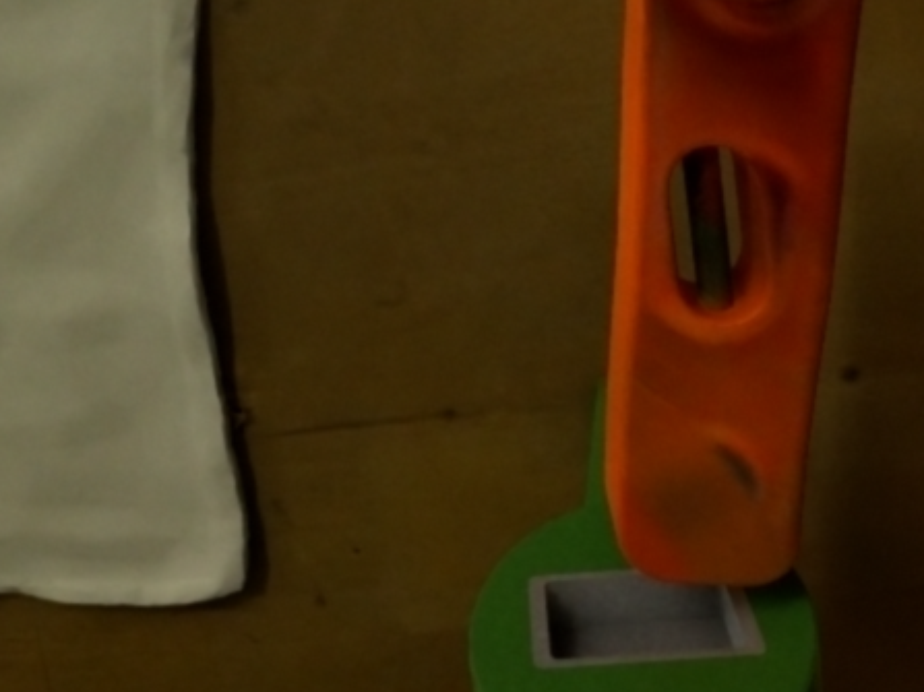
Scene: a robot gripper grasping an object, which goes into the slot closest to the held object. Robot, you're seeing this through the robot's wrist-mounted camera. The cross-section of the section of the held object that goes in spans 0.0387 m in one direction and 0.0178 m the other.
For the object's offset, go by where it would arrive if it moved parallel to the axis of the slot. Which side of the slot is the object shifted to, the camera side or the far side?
The far side, 2.0 mm.
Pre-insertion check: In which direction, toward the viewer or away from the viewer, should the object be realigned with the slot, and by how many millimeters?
Toward the viewer, 2.0 mm
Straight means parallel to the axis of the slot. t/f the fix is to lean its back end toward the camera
false
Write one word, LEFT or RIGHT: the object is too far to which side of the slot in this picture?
RIGHT
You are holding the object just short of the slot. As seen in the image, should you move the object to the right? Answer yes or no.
No
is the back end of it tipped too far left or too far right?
right
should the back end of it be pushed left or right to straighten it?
left
